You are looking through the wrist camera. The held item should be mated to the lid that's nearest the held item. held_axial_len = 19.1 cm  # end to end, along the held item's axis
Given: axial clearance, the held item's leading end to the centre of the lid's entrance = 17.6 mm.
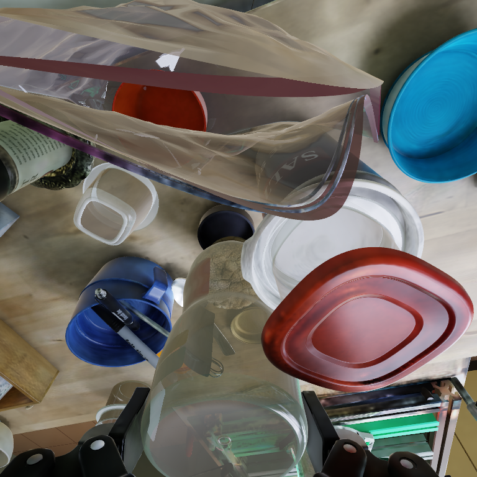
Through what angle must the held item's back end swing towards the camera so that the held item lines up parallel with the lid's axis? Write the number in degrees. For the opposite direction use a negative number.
-8.9
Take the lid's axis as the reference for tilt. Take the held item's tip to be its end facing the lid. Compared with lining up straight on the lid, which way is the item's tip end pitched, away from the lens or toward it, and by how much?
Away from the lens, 8.9°
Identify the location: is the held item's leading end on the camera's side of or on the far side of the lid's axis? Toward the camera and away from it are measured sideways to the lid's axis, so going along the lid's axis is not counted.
Far side
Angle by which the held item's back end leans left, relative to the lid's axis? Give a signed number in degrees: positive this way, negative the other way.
0.3
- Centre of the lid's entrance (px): x=226, y=236
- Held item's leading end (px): x=232, y=260
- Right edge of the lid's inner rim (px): x=253, y=237
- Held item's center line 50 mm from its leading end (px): x=231, y=284
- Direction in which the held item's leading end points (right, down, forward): [0.00, -0.39, 0.92]
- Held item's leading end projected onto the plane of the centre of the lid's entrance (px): x=232, y=250
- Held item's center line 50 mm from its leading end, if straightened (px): x=231, y=291
